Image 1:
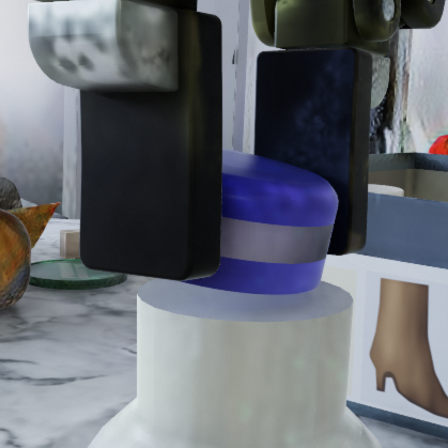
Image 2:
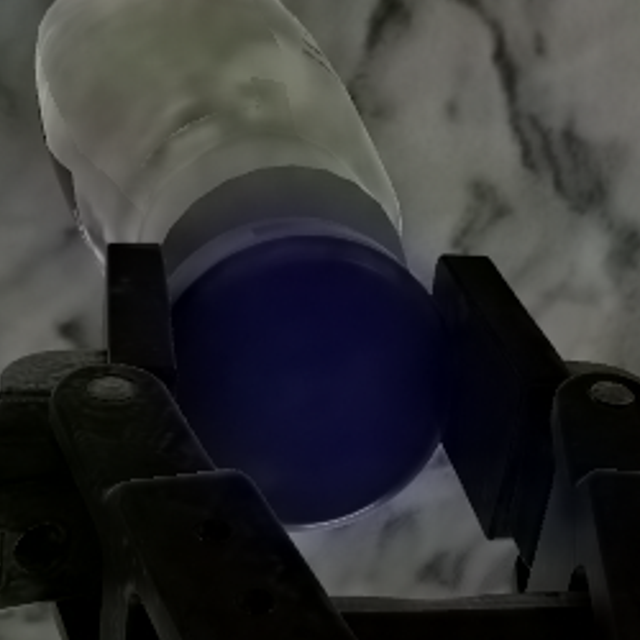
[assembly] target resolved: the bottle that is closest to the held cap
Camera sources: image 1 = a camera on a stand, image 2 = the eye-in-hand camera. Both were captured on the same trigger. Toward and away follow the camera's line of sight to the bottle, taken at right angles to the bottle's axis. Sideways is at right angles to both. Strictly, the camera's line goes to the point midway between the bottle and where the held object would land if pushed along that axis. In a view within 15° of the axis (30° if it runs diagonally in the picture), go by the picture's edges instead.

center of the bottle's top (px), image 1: (246, 293)
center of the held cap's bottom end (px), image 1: (208, 260)
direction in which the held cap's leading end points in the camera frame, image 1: [-0.20, 0.97, 0.17]
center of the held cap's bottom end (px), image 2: (286, 355)
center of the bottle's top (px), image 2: (281, 291)
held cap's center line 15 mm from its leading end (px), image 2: (304, 389)
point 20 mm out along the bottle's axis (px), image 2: (313, 349)
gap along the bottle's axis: 4.5 mm
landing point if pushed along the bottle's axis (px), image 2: (279, 342)
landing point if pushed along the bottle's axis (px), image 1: (207, 285)
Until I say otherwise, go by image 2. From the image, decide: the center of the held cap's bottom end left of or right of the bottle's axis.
left
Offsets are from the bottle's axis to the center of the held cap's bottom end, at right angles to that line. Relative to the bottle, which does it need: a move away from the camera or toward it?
toward
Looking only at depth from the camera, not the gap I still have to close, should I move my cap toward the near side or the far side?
Toward the near side.
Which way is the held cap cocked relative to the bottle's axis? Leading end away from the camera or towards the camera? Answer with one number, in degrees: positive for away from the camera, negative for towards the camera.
9
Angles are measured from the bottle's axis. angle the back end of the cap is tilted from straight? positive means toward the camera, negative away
+9°
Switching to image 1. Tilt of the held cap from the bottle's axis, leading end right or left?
left
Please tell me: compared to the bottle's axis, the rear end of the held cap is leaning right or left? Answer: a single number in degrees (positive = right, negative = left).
8
